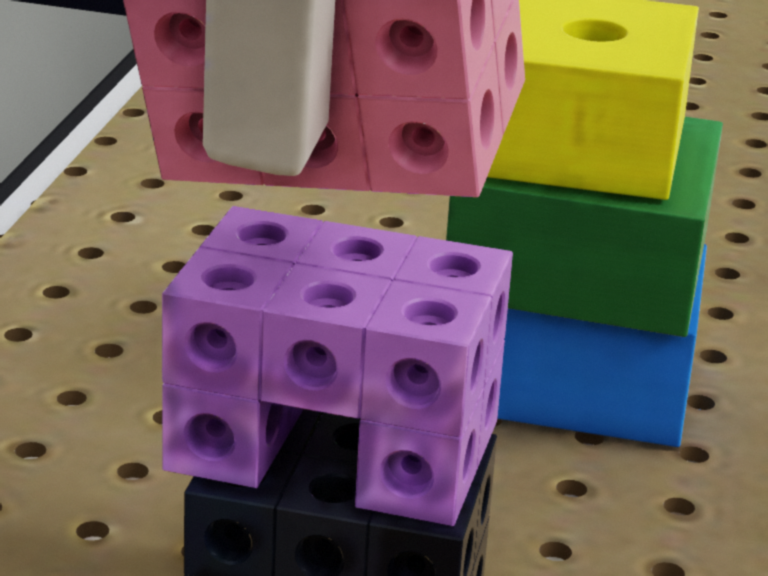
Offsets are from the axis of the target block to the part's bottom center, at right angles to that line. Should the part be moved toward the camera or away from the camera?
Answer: toward the camera
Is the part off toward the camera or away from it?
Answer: away
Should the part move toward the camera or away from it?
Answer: toward
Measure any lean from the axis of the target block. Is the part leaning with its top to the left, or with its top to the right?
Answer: Top to the left
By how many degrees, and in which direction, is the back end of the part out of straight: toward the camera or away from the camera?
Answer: 9°, toward the camera
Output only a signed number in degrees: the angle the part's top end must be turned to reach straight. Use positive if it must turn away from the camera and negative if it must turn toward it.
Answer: 9
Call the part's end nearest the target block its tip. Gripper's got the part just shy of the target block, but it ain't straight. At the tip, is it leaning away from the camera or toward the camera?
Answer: Away
